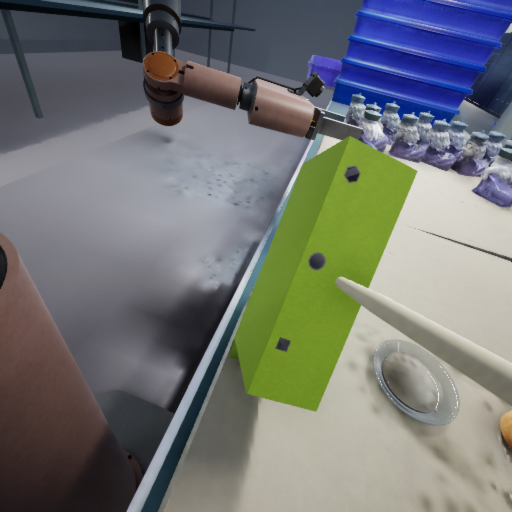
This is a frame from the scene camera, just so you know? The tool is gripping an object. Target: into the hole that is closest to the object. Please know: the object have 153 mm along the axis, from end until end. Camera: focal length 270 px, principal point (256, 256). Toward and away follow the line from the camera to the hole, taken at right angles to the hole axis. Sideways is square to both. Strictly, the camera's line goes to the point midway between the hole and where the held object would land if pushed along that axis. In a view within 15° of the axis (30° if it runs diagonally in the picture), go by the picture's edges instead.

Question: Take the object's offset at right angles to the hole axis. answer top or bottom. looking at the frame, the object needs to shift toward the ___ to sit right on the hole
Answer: top

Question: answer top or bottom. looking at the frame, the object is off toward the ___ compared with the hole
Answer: bottom

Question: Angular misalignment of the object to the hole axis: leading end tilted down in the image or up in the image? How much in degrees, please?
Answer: 3° up

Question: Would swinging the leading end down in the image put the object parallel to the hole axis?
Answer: yes

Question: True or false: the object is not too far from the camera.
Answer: False

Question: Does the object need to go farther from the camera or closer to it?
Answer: Closer to the camera, by 1.4 mm.

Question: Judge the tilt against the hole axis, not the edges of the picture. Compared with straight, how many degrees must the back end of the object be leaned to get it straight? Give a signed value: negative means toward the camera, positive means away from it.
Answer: -2°

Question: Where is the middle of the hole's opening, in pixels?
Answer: (317, 261)

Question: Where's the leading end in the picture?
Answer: (339, 281)

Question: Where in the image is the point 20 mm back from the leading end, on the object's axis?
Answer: (382, 306)

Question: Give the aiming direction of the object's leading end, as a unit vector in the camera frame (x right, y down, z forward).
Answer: [-0.18, -0.19, 0.97]

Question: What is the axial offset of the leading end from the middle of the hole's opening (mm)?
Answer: 17.6

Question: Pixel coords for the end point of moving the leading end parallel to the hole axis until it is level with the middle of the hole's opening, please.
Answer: (316, 270)

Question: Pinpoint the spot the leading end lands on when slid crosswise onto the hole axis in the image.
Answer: (340, 270)

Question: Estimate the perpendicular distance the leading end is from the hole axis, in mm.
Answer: 3.3
